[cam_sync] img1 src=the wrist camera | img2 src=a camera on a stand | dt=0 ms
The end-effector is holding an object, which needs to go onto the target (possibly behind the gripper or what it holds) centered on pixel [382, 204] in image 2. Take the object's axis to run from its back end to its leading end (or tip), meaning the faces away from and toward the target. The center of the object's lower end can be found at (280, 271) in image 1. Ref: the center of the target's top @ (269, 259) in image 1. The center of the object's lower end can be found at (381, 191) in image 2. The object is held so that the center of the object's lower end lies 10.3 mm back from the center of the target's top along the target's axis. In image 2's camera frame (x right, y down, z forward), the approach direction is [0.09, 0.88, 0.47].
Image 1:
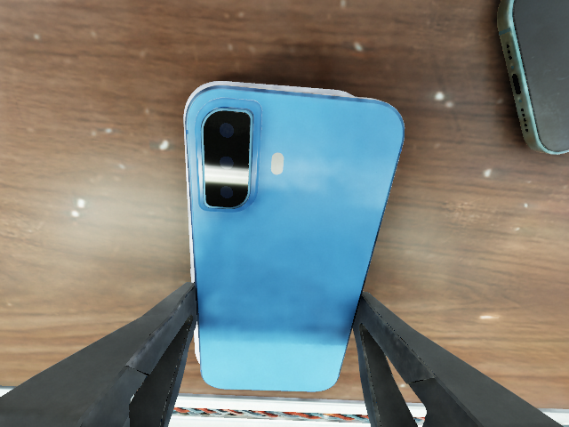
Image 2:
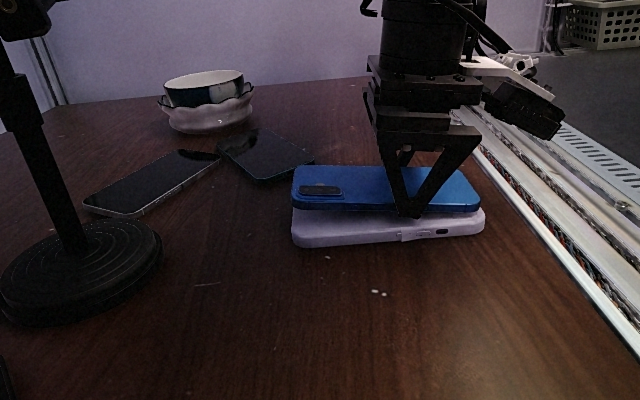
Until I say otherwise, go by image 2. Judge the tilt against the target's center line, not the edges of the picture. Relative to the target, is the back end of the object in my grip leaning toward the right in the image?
Yes

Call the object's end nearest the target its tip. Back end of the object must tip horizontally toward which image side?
Left

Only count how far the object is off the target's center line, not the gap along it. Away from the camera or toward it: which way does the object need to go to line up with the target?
toward

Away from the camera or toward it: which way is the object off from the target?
away

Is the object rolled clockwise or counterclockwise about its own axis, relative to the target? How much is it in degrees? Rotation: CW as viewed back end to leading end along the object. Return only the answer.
clockwise, 1°

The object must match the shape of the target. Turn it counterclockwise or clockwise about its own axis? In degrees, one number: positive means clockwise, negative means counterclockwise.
-1

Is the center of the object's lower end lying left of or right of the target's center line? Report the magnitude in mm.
left, 1.1 mm

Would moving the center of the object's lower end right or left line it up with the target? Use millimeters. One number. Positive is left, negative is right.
-1.1

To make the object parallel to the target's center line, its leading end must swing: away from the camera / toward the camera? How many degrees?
away, 2°

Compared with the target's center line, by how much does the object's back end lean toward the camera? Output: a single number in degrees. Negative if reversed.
-2
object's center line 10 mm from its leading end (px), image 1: (280, 287)
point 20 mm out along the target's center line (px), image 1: (267, 284)
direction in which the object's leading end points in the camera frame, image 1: [-0.02, -0.45, 0.89]
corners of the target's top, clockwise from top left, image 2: (294, 192), (460, 177), (491, 220), (290, 237)
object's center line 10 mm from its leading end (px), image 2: (382, 180)
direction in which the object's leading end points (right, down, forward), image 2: [-0.01, 0.89, 0.46]
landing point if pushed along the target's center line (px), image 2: (381, 202)
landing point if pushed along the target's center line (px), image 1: (280, 259)
